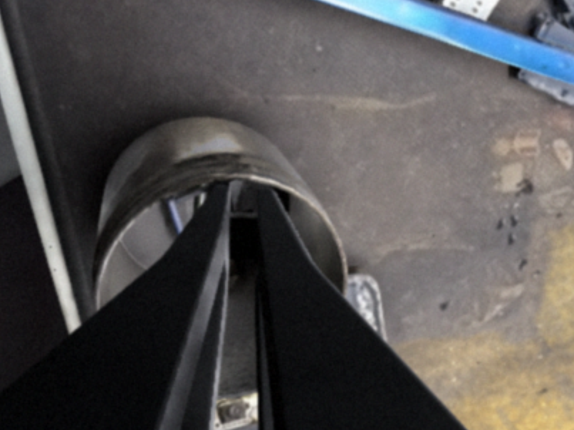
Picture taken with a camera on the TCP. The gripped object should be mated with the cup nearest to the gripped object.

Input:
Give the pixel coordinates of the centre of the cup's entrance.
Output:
(224, 293)
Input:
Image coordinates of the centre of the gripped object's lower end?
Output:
(243, 232)
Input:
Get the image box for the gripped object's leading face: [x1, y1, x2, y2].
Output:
[225, 211, 260, 253]
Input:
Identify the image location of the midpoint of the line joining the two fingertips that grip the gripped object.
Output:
(244, 209)
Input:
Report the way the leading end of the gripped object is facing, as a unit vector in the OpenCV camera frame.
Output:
[0.02, 0.02, 1.00]
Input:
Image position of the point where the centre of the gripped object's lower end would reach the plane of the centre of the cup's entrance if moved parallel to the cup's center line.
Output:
(242, 229)
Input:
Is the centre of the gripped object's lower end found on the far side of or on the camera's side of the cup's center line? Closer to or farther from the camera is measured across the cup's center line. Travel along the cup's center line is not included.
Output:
camera's side
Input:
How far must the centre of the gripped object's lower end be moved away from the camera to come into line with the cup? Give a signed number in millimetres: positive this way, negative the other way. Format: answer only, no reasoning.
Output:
13
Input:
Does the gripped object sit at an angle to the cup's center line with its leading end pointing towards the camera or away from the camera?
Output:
away
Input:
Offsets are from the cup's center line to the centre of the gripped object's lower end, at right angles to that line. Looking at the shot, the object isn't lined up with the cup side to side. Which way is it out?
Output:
Right
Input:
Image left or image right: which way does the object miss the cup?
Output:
Image right
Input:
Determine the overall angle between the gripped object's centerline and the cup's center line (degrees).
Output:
16°
